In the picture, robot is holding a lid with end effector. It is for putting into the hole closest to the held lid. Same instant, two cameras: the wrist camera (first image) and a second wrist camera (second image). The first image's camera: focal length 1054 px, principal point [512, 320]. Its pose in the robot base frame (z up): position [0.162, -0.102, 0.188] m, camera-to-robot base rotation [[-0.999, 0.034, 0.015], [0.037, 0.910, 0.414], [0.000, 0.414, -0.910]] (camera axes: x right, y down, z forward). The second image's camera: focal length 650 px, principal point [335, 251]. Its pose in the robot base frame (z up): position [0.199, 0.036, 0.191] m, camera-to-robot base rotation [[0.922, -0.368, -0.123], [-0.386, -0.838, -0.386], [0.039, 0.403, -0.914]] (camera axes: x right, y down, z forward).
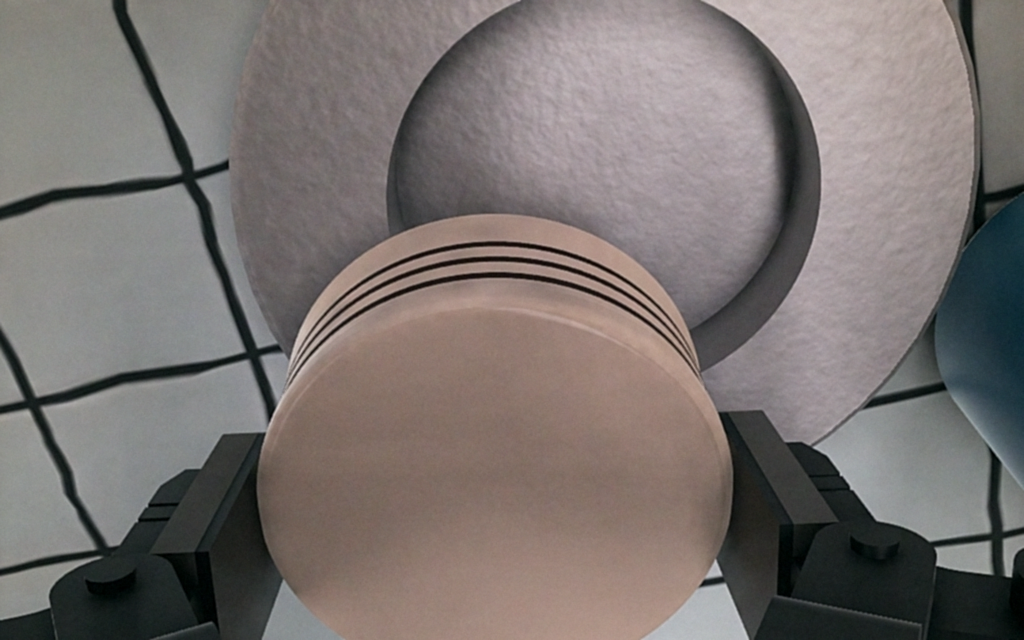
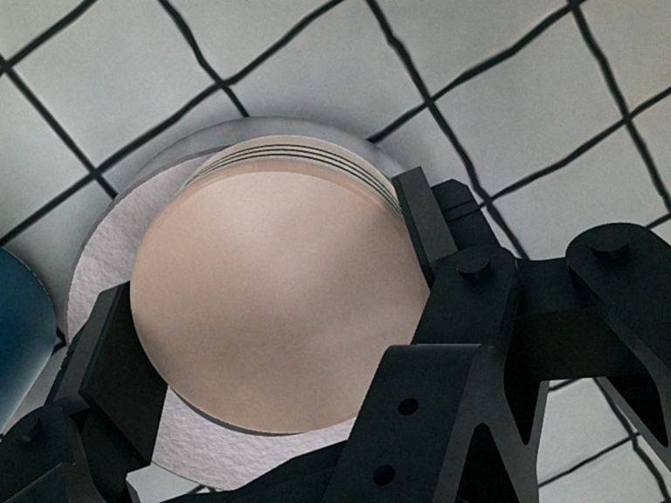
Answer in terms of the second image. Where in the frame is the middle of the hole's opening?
[271, 342]

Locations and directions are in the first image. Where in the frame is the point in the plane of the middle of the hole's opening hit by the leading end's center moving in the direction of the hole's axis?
[495, 363]

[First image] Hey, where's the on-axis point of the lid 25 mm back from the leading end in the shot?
[496, 505]

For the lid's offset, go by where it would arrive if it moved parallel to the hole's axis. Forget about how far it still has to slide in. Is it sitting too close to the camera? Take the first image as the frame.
No

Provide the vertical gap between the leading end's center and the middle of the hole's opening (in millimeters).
13.8 mm

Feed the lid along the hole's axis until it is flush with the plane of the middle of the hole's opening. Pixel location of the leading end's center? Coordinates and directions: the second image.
[290, 240]

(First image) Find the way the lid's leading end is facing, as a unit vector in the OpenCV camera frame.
[-0.02, -0.47, 0.88]

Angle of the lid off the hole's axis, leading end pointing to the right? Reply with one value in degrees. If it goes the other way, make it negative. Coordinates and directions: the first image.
-1

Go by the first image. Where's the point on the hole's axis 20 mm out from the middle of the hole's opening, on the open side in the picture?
[614, 253]

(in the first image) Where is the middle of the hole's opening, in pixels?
[603, 207]

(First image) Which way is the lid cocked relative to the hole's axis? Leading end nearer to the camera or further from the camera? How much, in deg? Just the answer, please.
Nearer, 4 deg

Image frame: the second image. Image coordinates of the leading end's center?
[289, 262]

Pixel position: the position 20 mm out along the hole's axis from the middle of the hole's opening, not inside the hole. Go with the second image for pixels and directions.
[268, 383]

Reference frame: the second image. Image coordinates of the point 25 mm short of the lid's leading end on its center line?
[280, 306]

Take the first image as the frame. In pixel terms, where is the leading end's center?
[494, 403]

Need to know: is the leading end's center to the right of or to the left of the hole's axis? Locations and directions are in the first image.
Left

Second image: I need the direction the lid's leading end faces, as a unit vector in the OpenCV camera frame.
[0.01, -0.36, 0.93]
